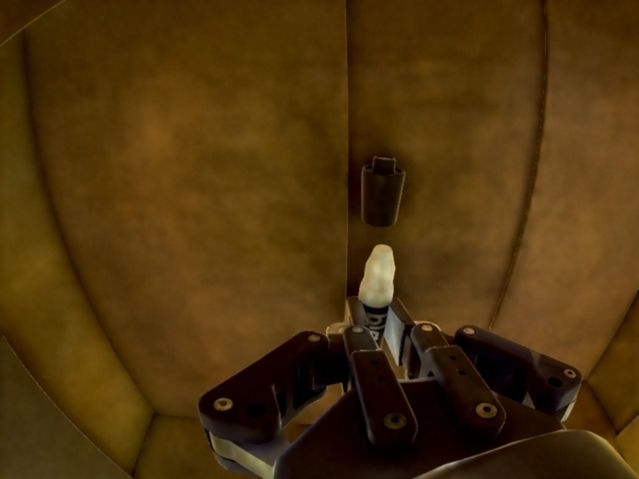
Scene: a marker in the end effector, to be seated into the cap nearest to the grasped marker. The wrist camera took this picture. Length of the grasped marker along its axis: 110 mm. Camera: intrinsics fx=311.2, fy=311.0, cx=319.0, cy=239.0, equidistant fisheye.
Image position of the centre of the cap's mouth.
(378, 219)
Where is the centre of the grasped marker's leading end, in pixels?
(383, 248)
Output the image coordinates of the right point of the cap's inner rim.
(395, 221)
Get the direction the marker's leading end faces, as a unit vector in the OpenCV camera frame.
[0.04, -0.89, -0.46]
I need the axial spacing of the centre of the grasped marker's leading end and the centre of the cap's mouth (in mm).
15.0 mm
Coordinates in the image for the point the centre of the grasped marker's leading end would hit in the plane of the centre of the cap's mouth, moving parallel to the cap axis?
(387, 219)
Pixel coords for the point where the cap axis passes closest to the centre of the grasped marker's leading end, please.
(375, 249)
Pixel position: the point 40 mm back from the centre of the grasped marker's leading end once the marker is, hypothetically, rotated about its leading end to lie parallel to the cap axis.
(373, 313)
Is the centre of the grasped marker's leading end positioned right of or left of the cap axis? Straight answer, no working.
Right
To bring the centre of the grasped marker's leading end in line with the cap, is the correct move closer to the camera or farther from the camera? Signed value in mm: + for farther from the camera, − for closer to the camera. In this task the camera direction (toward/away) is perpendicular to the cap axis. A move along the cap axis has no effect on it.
-1.6
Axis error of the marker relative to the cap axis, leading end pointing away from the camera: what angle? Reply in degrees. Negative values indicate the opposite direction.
1
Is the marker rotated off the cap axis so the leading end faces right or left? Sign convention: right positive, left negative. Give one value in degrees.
1
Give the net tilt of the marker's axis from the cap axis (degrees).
1°
